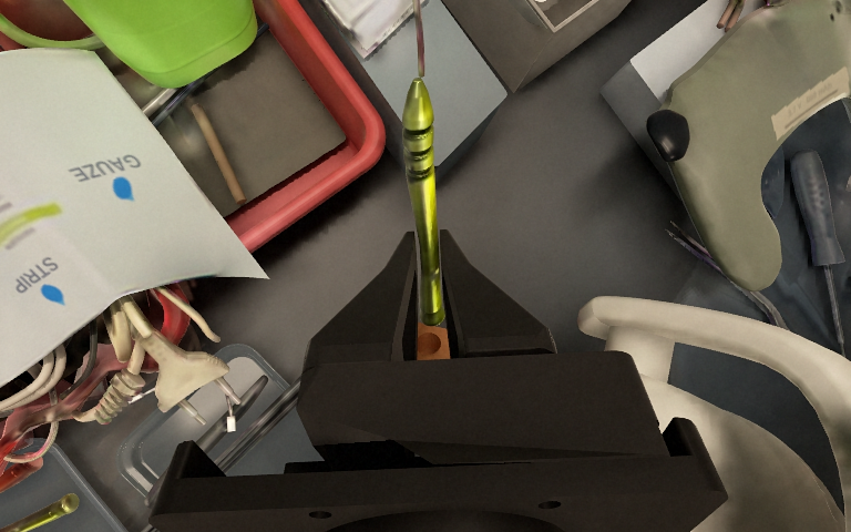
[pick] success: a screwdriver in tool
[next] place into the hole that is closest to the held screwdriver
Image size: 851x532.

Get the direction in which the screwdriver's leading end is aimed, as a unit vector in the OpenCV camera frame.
[0.06, 0.73, 0.68]

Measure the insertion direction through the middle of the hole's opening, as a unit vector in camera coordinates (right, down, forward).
[0.05, 0.68, 0.73]

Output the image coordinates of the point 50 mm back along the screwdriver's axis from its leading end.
x=424, y=223

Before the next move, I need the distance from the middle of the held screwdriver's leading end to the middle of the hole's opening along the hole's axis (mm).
21.7 mm

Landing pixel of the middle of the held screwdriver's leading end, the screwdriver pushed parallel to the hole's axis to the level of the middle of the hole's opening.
x=434, y=346

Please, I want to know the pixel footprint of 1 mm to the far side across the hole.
1.9

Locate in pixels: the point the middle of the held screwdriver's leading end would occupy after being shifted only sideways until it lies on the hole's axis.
x=425, y=315

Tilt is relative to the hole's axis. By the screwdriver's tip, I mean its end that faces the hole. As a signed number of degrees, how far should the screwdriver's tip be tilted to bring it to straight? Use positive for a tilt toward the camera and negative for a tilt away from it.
-4°

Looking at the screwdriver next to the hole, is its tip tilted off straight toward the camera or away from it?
Its tip is tilted off toward the camera.

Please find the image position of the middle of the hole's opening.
x=427, y=343

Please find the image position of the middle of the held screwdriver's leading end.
x=432, y=317

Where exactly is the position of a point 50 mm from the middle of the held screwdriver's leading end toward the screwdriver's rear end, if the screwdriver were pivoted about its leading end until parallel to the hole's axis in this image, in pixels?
x=425, y=230

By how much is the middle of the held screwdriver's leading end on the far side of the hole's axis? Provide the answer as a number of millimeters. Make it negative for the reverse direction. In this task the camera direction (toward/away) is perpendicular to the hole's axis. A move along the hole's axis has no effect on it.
-1.7

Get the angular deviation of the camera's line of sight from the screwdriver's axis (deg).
40°
